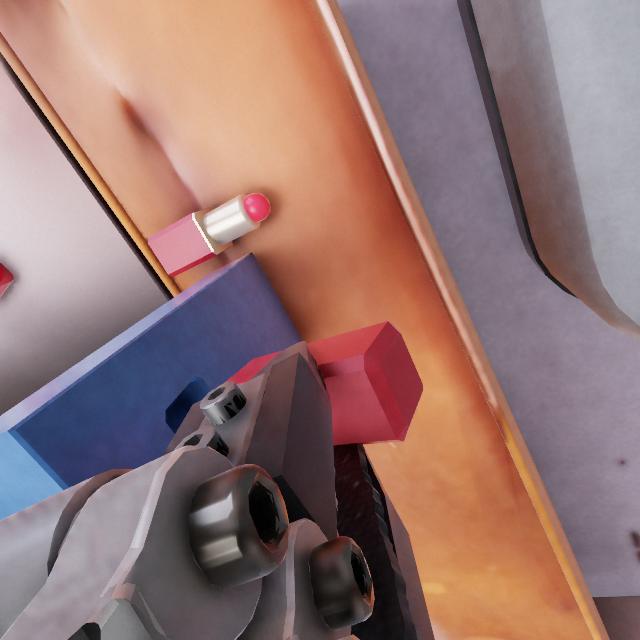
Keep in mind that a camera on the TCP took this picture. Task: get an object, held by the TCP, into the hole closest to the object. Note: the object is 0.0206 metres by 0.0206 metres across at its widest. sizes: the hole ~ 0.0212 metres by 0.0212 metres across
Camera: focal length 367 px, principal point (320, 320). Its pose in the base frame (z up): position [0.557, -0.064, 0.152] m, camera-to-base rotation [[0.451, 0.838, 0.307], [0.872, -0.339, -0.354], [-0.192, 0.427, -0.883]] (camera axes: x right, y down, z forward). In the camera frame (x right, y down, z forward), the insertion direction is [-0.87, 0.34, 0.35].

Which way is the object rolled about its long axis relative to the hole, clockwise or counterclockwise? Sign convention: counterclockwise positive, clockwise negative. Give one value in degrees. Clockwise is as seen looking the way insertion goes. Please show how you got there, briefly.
Across its leading end, its midline runs from (236, 372) to (270, 433)
Matched to the hole, that would run from (234, 375) to (272, 430)
So it's rolled about 7° clockwise
Answer: -7

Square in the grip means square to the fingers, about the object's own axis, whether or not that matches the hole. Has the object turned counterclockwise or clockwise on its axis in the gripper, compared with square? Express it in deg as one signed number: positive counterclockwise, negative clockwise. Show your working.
Across its leading end, its midline runs from (236, 372) to (270, 433)
Square in the fingers, that would run from (233, 375) to (272, 430)
So it's rolled about 7° clockwise
Answer: -7

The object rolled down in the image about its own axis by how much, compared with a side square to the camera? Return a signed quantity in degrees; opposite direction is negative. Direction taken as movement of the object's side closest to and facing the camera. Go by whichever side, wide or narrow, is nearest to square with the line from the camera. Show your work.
Across its leading end, its midline runs from (236, 372) to (270, 433)
Square to the camera, that would run from (248, 367) to (258, 440)
So it's rolled about 27° down in the image
Answer: 27

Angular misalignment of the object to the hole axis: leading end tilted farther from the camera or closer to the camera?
farther

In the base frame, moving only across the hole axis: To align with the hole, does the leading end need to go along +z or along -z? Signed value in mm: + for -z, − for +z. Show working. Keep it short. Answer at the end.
Move down in the image ≈ -0.3 mm, along [0.88, 0.00, 0.48]
Move farther from the camera ≈ 0.7 mm, along [0.48, 0.00, -0.88]
z: -0.3 × 0.48 + 0.7 × -0.88 = -0.8 mm
Answer: 0.8

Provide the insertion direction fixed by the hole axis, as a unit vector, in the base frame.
[0.00, -1.00, 0.00]

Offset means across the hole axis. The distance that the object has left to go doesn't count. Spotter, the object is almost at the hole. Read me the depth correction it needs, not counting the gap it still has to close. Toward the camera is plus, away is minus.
-0.7 mm

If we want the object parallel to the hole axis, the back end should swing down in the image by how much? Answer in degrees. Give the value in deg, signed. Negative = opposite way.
-5

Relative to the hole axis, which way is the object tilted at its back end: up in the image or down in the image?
down
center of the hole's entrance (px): (201, 419)
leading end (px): (253, 403)
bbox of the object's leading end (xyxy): [211, 355, 288, 458]
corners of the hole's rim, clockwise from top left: (198, 372), (233, 422), (203, 471), (160, 415)
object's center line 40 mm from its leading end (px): (377, 381)
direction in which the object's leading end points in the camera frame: [-0.79, 0.25, 0.56]
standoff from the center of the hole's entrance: 20.2 mm
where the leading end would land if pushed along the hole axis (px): (199, 420)
